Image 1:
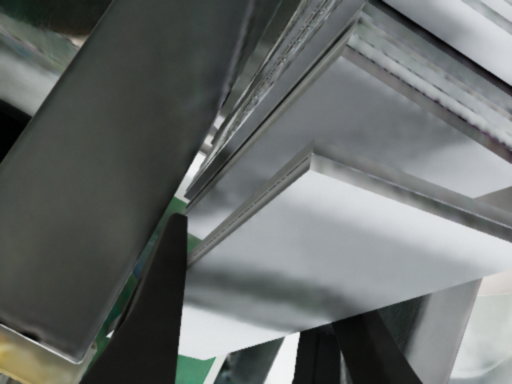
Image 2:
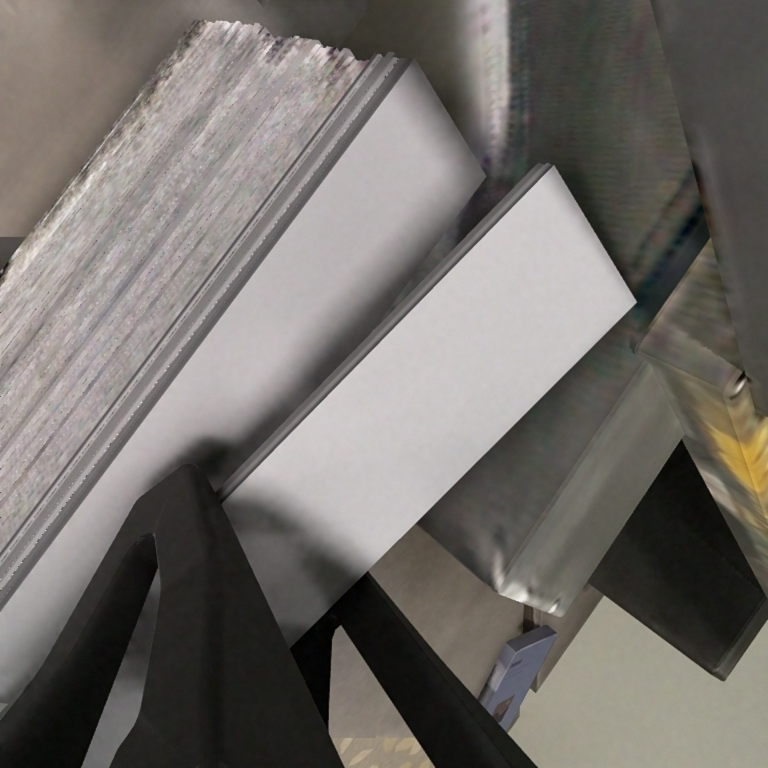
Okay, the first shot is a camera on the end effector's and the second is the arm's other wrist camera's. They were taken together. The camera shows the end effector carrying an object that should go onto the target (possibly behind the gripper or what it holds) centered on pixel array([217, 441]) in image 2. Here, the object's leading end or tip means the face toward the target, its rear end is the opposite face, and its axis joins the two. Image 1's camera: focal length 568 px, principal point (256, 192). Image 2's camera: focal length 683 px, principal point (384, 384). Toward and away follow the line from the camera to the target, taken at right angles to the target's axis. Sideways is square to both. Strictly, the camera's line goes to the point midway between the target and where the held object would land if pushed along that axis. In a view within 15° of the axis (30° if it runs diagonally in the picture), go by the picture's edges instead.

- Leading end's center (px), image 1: (232, 297)
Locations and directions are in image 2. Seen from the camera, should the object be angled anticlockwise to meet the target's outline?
Yes
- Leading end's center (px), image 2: (292, 528)
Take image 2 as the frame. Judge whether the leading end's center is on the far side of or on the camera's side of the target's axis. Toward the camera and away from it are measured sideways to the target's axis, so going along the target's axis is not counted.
Far side
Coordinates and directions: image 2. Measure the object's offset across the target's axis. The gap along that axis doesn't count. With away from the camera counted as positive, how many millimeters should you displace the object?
-3.3 mm
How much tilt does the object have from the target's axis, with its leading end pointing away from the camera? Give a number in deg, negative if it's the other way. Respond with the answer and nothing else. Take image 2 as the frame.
11
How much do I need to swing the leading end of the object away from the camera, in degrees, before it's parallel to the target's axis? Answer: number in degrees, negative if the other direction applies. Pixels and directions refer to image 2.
-11
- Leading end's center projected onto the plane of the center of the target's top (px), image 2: (221, 454)
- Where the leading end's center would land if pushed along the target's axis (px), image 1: (281, 199)
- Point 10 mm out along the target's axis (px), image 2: (241, 465)
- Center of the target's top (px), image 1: (287, 206)
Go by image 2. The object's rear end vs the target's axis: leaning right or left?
Left
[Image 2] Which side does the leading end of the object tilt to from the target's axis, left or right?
Right
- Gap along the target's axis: 28.1 mm
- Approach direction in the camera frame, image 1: [0.43, -0.84, 0.33]
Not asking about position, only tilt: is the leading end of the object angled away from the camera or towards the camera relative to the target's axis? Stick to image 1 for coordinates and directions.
Away
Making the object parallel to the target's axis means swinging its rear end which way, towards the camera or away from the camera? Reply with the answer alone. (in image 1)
Away
